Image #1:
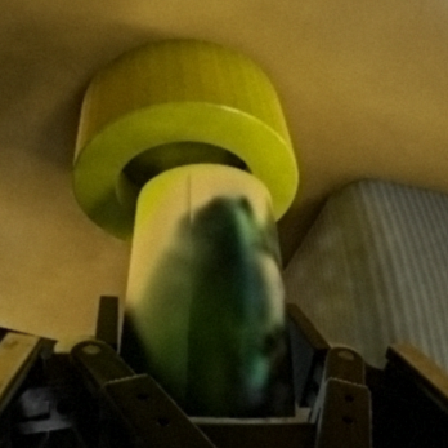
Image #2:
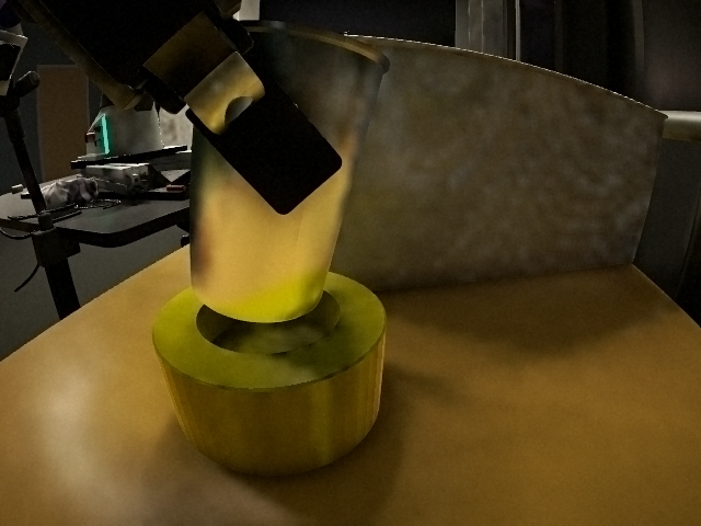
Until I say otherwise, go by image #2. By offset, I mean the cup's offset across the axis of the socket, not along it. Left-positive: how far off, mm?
3.9 mm

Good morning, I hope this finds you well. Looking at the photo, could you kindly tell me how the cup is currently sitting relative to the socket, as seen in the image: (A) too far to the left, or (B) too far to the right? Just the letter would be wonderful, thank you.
A

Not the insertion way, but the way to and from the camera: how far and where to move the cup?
6.8 mm closer to the camera

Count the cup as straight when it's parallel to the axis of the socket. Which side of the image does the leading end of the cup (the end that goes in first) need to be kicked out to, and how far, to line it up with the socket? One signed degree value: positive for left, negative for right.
-10.3°

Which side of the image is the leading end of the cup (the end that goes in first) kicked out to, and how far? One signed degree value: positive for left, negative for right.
10.3°
